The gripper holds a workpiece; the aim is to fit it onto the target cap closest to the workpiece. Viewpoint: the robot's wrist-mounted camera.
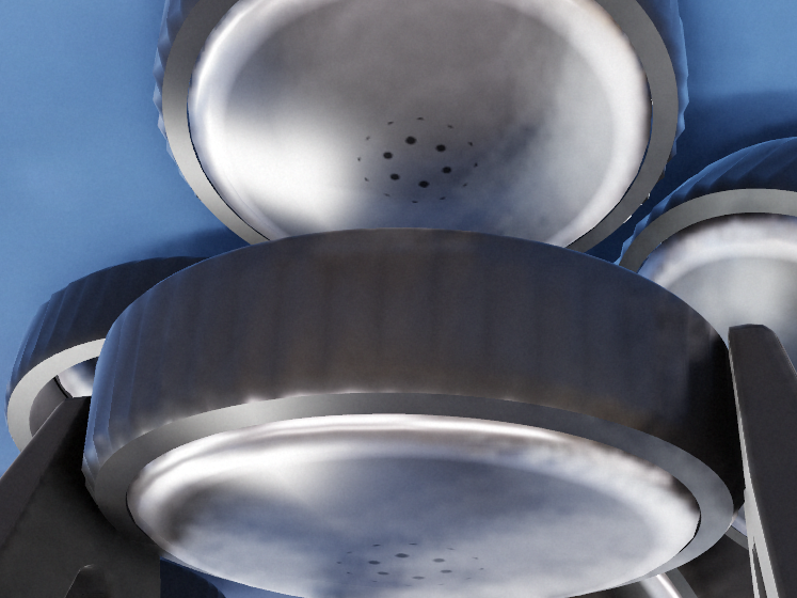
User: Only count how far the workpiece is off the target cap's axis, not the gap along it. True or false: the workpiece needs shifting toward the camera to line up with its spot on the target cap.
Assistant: True
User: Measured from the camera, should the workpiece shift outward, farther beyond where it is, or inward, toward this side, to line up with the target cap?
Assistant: Inward
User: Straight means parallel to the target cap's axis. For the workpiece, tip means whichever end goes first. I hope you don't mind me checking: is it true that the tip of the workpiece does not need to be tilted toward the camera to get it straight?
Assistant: Yes
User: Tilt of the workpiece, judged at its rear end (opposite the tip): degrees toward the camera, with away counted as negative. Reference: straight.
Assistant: -8°
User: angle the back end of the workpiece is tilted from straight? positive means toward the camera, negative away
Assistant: -8°
